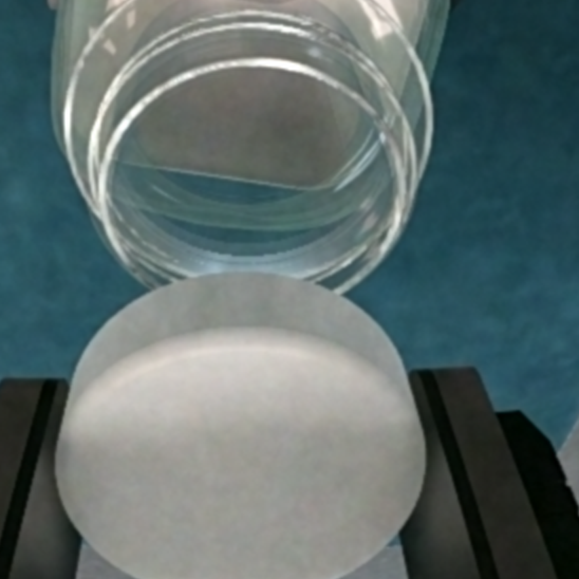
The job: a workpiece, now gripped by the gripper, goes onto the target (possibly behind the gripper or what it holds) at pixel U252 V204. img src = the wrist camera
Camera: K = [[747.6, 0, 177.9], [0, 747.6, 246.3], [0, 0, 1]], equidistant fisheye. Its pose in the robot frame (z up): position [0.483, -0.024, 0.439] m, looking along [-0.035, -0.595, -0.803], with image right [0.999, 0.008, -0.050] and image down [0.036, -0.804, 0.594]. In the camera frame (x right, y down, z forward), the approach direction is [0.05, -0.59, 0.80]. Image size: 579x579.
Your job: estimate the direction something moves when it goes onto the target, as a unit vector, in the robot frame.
[0.00, 0.00, -1.00]

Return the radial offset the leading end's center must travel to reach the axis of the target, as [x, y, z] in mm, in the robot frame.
[0.0, 23.7, 0.0]
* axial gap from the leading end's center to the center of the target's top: 8.7 mm

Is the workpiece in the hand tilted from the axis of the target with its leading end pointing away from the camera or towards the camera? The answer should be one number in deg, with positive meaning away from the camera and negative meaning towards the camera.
11

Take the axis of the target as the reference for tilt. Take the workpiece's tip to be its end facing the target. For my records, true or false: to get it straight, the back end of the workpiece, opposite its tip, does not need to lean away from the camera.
False
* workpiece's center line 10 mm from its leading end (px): (241, 482)
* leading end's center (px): (239, 421)

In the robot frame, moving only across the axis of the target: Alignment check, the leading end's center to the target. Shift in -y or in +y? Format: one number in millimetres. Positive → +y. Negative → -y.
23.7

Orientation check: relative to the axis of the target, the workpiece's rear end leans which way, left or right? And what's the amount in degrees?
right, 1°
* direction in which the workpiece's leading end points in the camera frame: [0.05, -0.43, 0.90]
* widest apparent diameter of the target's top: 312 px
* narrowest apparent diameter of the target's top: 261 px
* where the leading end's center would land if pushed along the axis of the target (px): (239, 367)

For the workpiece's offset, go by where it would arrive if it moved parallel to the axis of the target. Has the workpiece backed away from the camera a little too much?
Yes

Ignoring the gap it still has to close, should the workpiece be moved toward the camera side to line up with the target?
Yes
